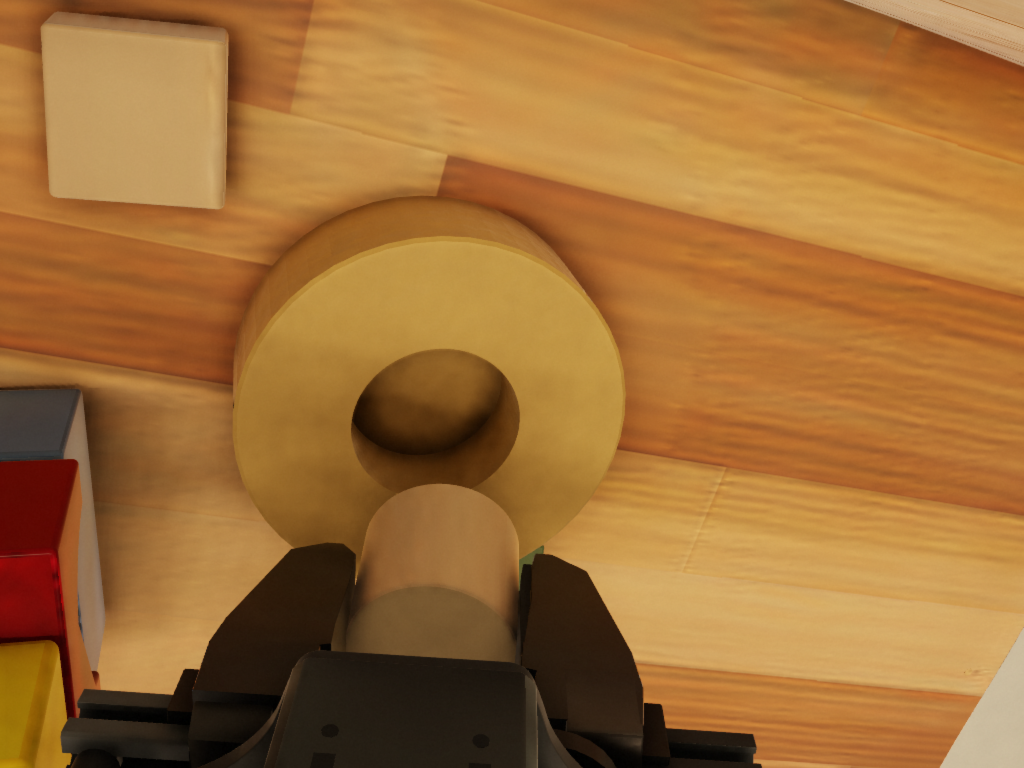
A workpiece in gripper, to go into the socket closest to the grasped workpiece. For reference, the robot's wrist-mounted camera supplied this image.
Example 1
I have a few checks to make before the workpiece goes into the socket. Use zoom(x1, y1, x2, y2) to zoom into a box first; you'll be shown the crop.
zoom(210, 238, 740, 768)
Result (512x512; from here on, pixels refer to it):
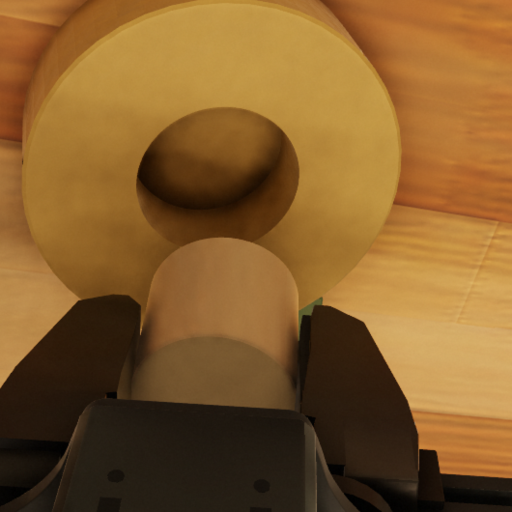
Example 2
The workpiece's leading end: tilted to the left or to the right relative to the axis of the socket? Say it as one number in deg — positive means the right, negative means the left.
13
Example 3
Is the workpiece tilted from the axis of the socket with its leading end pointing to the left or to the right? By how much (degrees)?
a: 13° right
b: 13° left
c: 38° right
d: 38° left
a
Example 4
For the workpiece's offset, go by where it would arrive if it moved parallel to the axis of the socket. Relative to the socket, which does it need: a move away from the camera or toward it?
toward
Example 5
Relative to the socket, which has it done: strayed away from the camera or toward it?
away
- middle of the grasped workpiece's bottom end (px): (224, 297)
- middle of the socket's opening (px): (219, 181)
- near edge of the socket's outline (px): (198, 110)
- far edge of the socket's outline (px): (238, 247)
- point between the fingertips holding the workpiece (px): (220, 341)
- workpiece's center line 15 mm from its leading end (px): (219, 347)
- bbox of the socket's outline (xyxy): [136, 107, 298, 251]
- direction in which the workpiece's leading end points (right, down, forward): [0.01, -0.49, 0.87]
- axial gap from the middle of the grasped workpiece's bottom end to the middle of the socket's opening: 16 mm
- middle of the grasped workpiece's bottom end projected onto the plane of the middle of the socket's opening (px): (212, 253)
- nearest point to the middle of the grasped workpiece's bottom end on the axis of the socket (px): (232, 222)
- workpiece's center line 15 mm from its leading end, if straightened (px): (237, 343)
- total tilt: 13°
